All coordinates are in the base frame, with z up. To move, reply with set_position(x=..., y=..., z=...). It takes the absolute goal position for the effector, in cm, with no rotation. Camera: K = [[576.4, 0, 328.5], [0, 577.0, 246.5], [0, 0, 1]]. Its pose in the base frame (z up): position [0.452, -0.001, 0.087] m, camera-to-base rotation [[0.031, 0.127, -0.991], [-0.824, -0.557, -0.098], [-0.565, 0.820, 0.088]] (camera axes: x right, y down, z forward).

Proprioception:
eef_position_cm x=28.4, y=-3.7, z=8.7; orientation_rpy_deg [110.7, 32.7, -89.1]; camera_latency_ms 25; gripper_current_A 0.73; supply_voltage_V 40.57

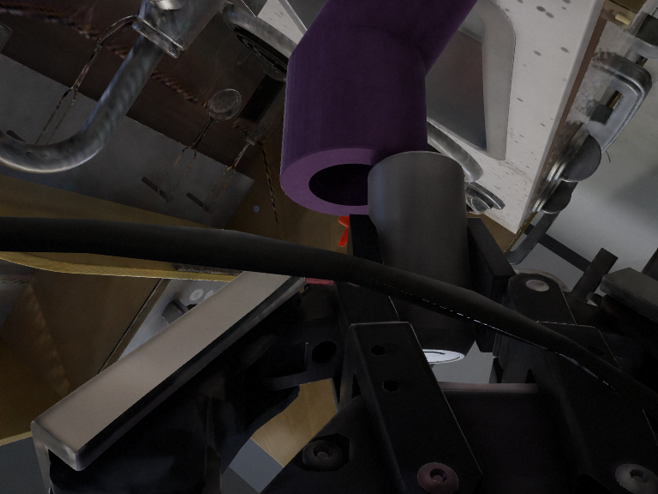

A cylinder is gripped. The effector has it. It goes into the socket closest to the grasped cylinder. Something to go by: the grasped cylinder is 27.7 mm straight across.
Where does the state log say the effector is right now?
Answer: x=28.4, y=-3.7, z=8.7
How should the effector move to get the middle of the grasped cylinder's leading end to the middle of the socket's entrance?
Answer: set_position(x=27.1, y=-2.6, z=10.1)
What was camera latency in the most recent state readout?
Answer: 25 ms
